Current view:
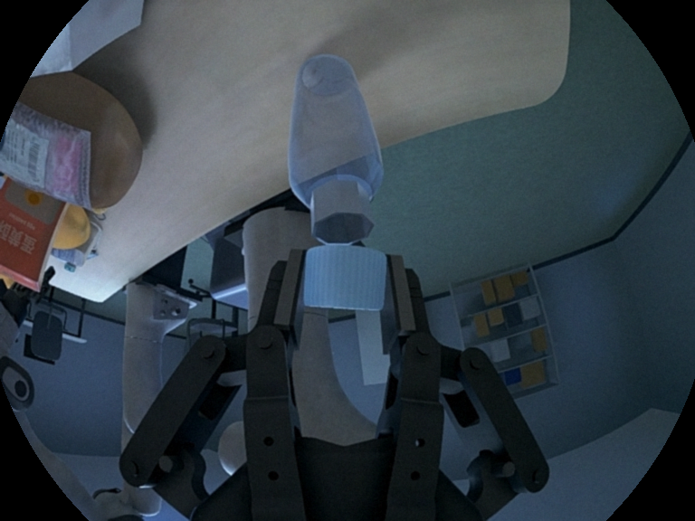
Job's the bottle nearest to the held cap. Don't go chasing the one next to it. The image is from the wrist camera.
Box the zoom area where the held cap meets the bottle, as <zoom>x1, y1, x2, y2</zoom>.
<zoom>280, 200, 430, 350</zoom>
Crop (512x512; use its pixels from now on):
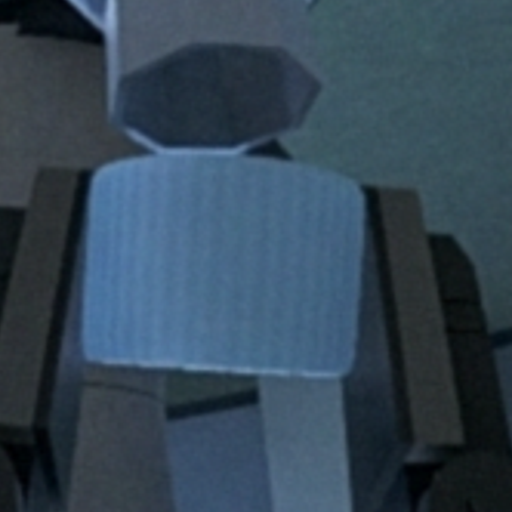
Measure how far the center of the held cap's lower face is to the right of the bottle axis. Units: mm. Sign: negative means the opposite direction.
+0.3
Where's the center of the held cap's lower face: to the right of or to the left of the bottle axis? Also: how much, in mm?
0.3 mm right
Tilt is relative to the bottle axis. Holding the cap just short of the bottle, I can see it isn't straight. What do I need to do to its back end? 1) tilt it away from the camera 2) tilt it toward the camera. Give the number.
2
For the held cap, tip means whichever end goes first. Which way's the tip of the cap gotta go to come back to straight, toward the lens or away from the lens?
Away
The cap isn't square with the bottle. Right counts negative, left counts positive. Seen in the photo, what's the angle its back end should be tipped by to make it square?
-9.8°
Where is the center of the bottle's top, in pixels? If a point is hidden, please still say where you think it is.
[215, 104]
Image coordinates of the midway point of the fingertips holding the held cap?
[222, 260]
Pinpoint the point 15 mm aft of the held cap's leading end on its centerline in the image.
[220, 309]
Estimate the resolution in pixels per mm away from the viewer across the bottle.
4.0
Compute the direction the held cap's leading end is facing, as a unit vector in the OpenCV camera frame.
[0.06, -0.98, 0.20]
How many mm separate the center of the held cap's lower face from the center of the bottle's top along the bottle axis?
12.7 mm
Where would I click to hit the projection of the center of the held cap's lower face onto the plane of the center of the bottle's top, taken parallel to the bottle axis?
[217, 101]
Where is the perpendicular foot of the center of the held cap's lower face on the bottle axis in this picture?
[225, 190]
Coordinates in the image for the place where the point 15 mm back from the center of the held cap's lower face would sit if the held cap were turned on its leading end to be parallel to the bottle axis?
[241, 302]
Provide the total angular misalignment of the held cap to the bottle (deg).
16.7
